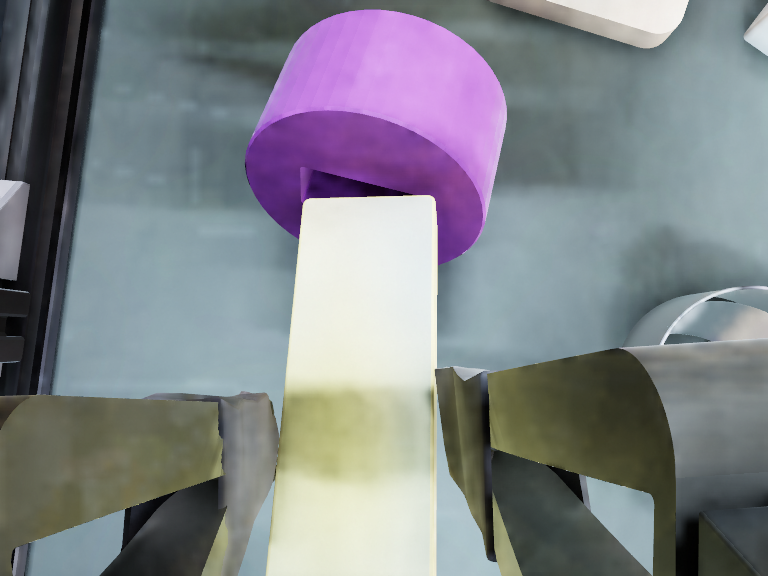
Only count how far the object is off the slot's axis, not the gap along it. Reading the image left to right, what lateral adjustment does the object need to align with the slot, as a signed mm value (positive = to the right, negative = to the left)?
-2.4 mm
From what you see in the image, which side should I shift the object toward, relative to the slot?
The left
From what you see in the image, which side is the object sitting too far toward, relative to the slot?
The right
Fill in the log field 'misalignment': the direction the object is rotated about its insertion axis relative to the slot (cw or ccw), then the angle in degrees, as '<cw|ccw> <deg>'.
ccw 10
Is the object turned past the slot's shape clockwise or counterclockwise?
counterclockwise
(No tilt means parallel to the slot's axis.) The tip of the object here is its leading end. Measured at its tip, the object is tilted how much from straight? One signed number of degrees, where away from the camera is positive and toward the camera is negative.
-2°
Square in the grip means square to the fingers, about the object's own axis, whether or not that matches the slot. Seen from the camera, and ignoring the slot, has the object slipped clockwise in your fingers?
No
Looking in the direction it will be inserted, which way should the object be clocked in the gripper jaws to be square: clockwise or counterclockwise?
Clockwise
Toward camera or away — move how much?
7.3 mm away from the camera.
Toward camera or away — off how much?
7.3 mm toward the camera.
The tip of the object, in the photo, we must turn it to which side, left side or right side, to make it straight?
right
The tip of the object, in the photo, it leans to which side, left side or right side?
left
